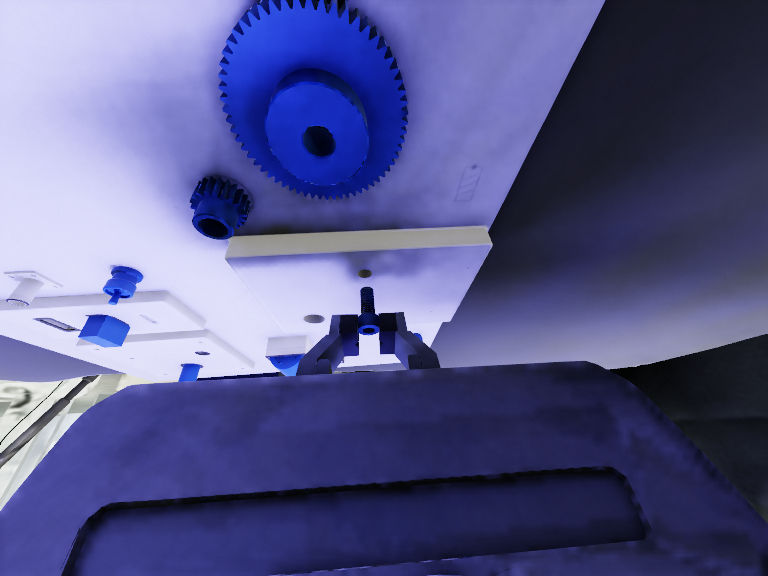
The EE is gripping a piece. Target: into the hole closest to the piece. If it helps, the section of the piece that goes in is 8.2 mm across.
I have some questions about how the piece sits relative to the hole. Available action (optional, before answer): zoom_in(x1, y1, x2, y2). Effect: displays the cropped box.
zoom_in(320, 250, 420, 350)
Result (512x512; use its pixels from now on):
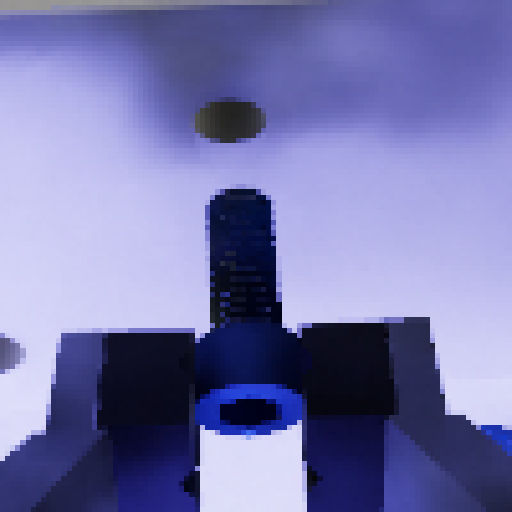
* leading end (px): [239, 204]
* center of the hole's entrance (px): [229, 122]
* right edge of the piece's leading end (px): [273, 202]
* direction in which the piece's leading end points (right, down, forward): [-0.07, -0.81, 0.58]
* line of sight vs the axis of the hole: 54 degrees
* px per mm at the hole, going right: 8.2
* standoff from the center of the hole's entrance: 9.2 mm
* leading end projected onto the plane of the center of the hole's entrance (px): [236, 142]
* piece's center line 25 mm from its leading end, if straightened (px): [250, 393]

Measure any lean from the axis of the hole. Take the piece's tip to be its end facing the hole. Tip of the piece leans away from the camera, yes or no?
Yes

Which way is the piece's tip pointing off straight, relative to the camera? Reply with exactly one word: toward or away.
away

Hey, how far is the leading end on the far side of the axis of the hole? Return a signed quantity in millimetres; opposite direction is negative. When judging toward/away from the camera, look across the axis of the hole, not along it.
4.4

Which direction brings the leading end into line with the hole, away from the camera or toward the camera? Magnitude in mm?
toward, 4.4 mm

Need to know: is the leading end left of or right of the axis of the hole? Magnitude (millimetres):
right, 0.7 mm
